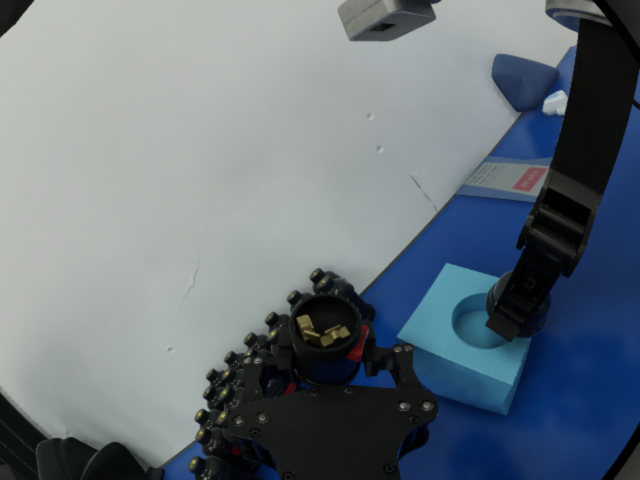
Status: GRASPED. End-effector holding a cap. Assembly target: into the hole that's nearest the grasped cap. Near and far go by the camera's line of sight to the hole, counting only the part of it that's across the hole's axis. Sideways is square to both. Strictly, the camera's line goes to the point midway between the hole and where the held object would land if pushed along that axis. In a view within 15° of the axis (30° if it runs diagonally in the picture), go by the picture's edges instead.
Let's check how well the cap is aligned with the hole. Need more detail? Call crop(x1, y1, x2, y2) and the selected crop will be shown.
crop(370, 190, 600, 420)
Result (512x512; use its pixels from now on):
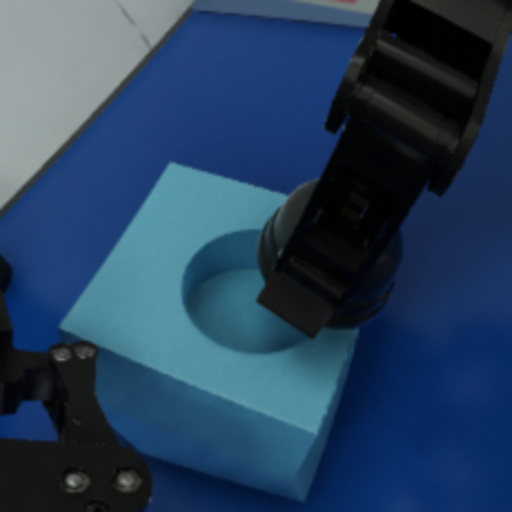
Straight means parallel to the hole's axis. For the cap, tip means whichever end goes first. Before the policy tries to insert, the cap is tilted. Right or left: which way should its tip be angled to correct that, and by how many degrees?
Right, 13.5 degrees
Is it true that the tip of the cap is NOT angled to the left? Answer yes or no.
no
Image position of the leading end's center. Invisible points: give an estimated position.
[322, 269]
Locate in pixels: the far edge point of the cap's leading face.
[328, 220]
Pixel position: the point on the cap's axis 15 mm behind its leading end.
[345, 231]
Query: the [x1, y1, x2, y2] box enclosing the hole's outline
[181, 229, 330, 354]
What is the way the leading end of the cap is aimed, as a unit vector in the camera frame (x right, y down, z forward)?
[0.02, 0.79, 0.61]
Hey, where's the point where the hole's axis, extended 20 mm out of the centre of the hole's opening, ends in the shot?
[265, 239]
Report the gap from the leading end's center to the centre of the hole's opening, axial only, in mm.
5.1
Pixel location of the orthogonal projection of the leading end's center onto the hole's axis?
[258, 275]
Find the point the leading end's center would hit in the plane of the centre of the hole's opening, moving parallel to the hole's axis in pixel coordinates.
[319, 280]
